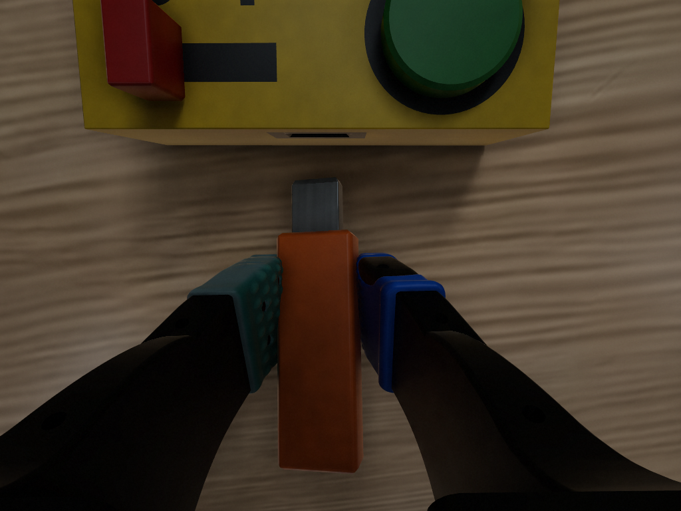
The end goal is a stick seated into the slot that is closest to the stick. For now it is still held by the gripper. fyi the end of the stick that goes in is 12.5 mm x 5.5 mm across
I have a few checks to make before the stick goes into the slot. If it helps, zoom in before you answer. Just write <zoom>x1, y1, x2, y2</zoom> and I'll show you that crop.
<zoom>190, 70, 470, 350</zoom>
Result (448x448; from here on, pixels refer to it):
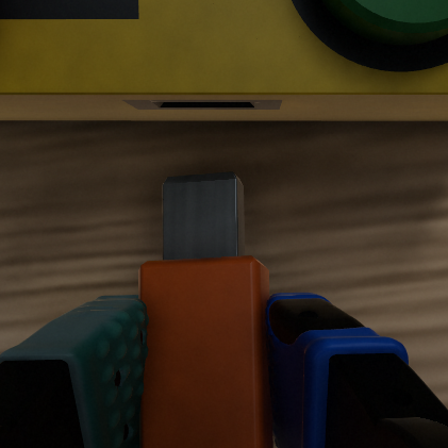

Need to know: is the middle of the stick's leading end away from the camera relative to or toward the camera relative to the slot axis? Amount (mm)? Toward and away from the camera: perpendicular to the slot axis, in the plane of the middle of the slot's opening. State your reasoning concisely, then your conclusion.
Leading end at (203, 176), slot at (205, 104)
Gap along the axis ≈ 11.3 mm
Pushed straight in, it lands at (202, 105)
Its miss has a component of 1.0 px away from the camera
Scale that way ≈ 0.65 px/mm
Offset = 1.0 / 0.65 = 1.5 mm
Answer: 1.5 mm away

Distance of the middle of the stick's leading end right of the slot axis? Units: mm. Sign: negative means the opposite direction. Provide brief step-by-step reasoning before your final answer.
Leading end at (203, 176), slot at (205, 104)
Gap along the axis ≈ 11.3 mm
Pushed straight in, it lands at (202, 105)
Its miss has a component of 2.7 px left
Scale that way ≈ 6.25 px/mm
Offset = 2.7 / 6.25 = 0.4 mm
Answer: -0.4

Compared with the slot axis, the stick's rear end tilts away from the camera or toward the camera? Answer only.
toward

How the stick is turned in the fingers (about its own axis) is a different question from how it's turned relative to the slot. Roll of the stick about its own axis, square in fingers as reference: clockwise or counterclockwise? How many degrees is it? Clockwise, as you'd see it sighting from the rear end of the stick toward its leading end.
11 degrees counterclockwise

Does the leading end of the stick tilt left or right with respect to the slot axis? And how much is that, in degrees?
0 degrees

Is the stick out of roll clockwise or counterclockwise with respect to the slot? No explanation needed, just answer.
counterclockwise
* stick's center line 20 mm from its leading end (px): (204, 298)
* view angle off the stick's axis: 75 degrees
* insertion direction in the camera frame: [0.00, -0.99, -0.17]
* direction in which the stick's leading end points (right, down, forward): [-0.02, -1.00, 0.10]
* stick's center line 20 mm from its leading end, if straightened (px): (204, 296)
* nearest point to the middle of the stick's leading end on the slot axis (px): (205, 176)
